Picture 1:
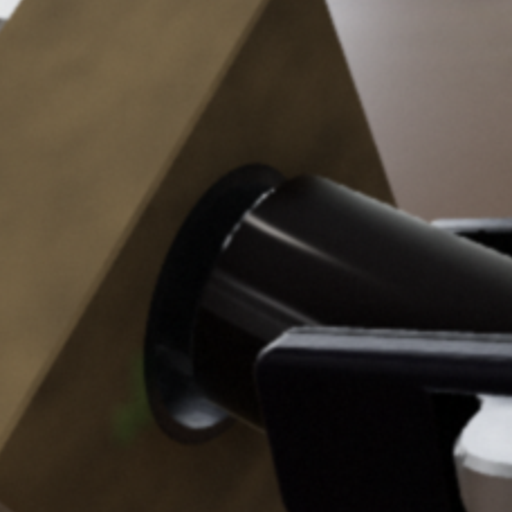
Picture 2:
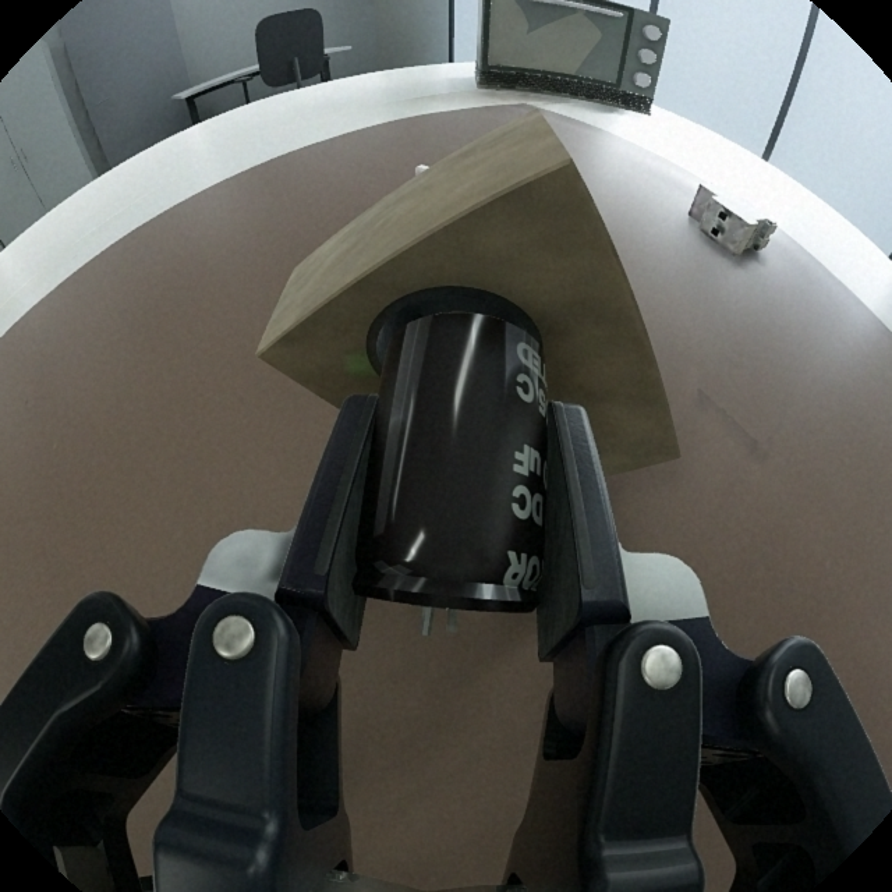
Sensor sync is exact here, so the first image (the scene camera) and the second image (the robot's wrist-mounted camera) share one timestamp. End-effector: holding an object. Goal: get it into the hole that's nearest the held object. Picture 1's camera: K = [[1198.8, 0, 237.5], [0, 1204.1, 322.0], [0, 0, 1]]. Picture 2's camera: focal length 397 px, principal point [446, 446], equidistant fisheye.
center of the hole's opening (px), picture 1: [230, 306]
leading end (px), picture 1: [264, 289]
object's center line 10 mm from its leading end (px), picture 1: [332, 323]
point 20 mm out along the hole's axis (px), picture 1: [377, 353]
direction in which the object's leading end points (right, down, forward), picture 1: [-0.79, -0.40, 0.46]
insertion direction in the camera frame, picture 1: [-0.84, -0.27, 0.48]
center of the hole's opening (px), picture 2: [454, 355]
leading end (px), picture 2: [466, 360]
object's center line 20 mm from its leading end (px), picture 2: [456, 460]
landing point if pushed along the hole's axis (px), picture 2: [466, 348]
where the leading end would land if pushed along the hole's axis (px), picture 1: [241, 282]
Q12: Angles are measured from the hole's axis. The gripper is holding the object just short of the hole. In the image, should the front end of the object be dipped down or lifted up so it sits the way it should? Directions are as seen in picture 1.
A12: down
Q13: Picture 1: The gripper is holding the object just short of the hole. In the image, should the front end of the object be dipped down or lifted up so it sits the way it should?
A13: down
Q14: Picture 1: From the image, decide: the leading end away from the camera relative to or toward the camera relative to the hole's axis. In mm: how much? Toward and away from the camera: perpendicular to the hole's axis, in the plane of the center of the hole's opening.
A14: 0.8 mm away
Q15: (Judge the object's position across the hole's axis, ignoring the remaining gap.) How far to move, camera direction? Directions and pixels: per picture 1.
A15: 0.8 mm toward the camera.
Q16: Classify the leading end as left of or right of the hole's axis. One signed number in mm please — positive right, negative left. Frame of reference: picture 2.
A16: 2.3
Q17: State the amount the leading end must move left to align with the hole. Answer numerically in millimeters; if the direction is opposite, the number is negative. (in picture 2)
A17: 2.3
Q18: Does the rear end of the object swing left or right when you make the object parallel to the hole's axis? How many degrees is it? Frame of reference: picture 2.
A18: 4° right
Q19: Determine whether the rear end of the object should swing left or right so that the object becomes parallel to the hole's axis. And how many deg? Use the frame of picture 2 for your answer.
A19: 4° right
